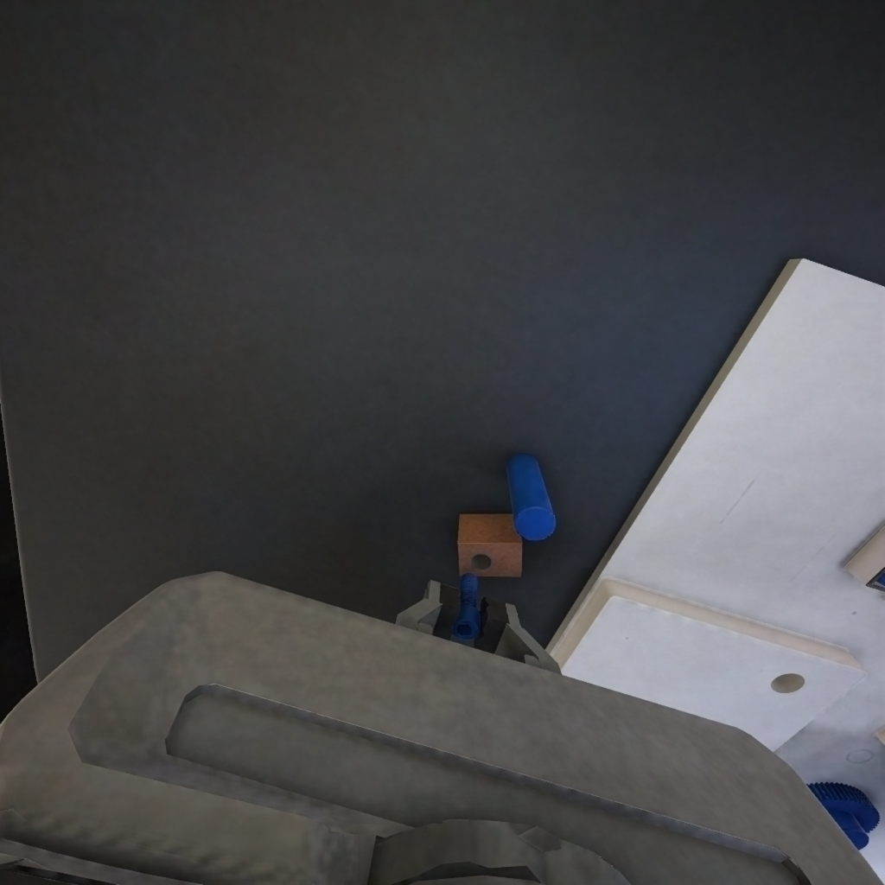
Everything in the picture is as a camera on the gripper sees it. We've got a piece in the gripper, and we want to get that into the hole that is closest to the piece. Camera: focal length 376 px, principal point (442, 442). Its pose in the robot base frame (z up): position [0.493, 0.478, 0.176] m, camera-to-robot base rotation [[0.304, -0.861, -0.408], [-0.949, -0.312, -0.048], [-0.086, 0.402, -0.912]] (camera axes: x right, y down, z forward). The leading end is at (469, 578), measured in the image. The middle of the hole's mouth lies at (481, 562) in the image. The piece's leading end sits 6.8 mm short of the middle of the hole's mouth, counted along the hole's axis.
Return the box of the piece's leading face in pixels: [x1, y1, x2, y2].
[461, 572, 477, 584]

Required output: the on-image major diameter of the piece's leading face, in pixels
17 px

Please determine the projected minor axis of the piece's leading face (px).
12 px

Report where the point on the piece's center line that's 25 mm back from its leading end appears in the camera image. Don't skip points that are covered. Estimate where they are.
(466, 623)

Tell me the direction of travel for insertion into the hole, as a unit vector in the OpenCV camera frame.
[0.09, -0.40, 0.91]

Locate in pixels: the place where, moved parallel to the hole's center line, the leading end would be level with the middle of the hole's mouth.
(469, 569)

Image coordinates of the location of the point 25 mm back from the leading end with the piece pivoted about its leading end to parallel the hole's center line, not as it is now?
(468, 621)

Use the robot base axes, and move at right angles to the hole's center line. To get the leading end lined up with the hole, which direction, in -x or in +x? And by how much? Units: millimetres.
+x, 6.6 mm

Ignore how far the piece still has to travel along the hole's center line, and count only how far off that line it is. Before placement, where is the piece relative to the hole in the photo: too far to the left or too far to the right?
It's too far to the left.

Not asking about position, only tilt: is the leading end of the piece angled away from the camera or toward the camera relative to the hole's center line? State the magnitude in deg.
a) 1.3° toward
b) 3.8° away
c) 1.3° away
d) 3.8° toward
d

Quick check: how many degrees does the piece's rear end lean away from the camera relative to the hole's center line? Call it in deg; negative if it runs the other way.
3.8

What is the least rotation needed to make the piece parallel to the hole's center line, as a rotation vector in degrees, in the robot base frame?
[0, 4, 0]

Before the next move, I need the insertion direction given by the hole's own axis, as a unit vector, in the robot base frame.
[0.00, 0.00, -1.00]

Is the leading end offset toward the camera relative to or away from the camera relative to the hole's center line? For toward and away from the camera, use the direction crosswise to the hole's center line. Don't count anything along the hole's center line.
away

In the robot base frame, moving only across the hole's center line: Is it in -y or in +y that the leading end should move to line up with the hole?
-y
